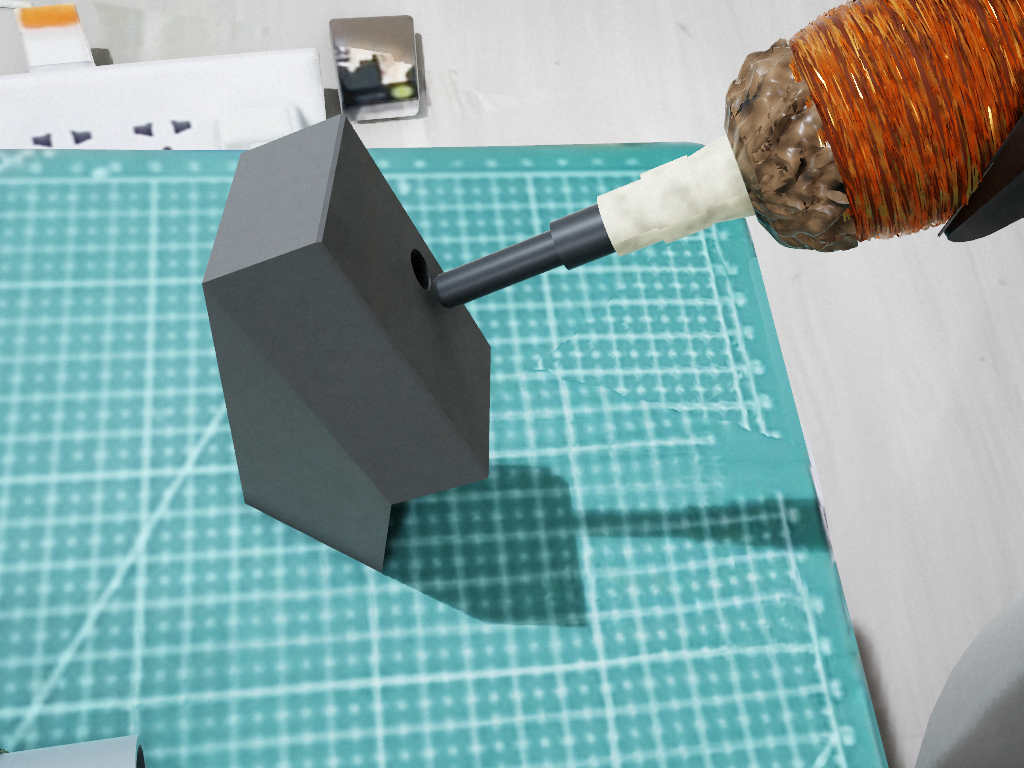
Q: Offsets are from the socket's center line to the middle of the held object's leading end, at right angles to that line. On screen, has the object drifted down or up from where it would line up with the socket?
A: Down

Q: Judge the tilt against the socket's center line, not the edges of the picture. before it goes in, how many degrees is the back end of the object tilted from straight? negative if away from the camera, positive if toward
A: -2°

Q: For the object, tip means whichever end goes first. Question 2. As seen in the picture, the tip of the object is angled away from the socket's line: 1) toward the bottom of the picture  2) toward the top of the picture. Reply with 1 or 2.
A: 1

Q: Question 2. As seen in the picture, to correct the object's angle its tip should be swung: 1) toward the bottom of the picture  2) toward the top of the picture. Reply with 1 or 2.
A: 2

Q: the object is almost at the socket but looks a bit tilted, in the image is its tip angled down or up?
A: its tip is angled down.
